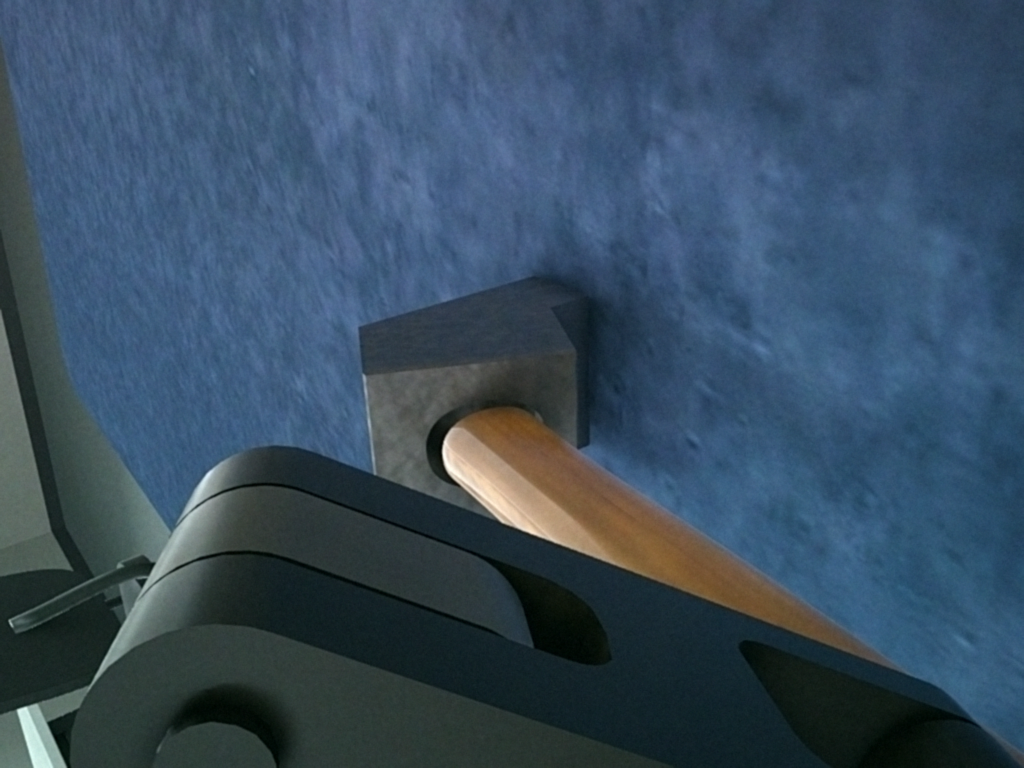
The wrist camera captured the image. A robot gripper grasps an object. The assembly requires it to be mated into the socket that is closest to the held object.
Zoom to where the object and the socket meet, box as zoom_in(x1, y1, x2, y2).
zoom_in(340, 250, 790, 700)
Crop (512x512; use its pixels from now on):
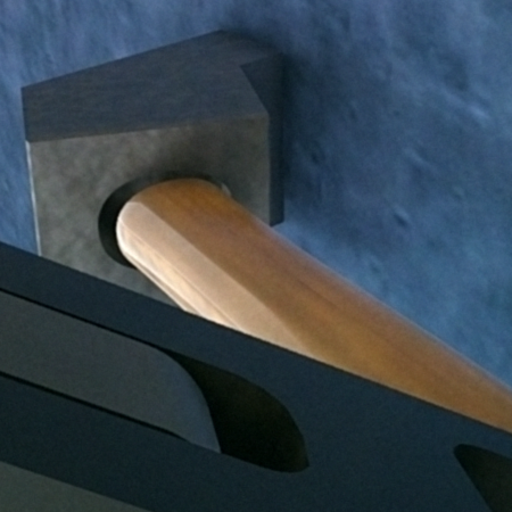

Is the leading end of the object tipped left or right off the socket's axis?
Left

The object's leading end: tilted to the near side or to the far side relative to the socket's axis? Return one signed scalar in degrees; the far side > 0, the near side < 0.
+7.1

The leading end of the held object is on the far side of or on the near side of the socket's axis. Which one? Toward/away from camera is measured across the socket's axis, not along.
Near side

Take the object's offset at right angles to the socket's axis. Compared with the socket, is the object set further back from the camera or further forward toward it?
Further forward
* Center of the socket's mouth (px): (167, 221)
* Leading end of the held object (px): (171, 221)
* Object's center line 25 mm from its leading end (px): (210, 254)
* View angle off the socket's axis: 28.6°
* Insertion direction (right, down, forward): [-0.17, -0.40, 0.90]
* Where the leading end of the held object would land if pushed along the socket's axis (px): (168, 211)
